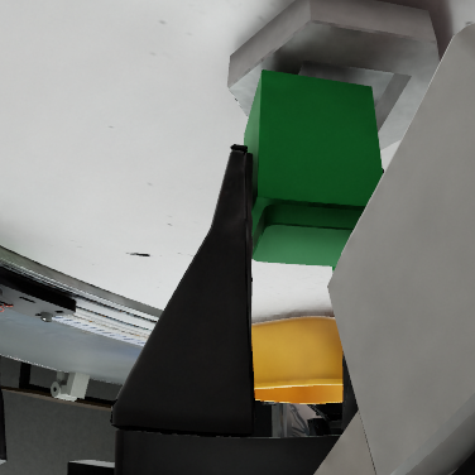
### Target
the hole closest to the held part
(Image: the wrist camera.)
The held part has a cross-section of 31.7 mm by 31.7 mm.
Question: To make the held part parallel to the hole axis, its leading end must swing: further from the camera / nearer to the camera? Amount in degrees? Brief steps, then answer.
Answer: If it were straight, the held part would be seen about 53° from end-on
It's seen about 53° from end-on
Its rear end leans 53 - 53 = 0°
Final answer: 0 deg
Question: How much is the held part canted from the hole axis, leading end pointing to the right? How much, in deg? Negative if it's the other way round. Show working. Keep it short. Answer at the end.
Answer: Leading end at (304, 111)
30 mm back along its center line: (306, 201)
If it were straight, that would be at (307, 201)
The difference has a component of 0.9 px to the left
At about 3.76 px/mm, that's 0.9 / 3.76 = 0.2 mm
Its rear end leans asin(0.2 / 30) = 0° that way
Final answer: 0
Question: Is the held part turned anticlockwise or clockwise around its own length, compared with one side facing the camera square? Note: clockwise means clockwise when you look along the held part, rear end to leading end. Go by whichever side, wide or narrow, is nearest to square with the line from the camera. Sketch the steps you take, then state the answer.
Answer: Across its leading end, its midline runs from (252, 104) to (354, 118)
Square to the camera, that would run from (251, 112) to (357, 110)
So it's rolled about 15° clockwise
Final answer: Clockwise
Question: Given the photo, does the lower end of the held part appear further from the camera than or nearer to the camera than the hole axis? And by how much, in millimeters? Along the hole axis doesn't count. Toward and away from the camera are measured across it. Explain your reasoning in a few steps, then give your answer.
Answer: Leading end at (304, 111), hole at (343, 102)
Gap along the axis ≈ 5.7 mm
Pushed straight in, it lands at (303, 96)
Its miss has a component of 8.7 px nearer to the camera
Scale that way ≈ 2.0 px/mm
Offset = 8.7 / 2.0 = 4.4 mm
Final answer: 4.4 mm nearer
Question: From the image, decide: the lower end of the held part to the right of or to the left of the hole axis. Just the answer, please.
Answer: Left
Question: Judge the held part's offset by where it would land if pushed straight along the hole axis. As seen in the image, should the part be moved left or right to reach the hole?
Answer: Right
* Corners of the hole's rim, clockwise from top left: (303, 59), (412, 75), (375, 137), (281, 126)
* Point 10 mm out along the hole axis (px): (345, 128)
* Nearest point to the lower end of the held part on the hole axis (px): (344, 117)
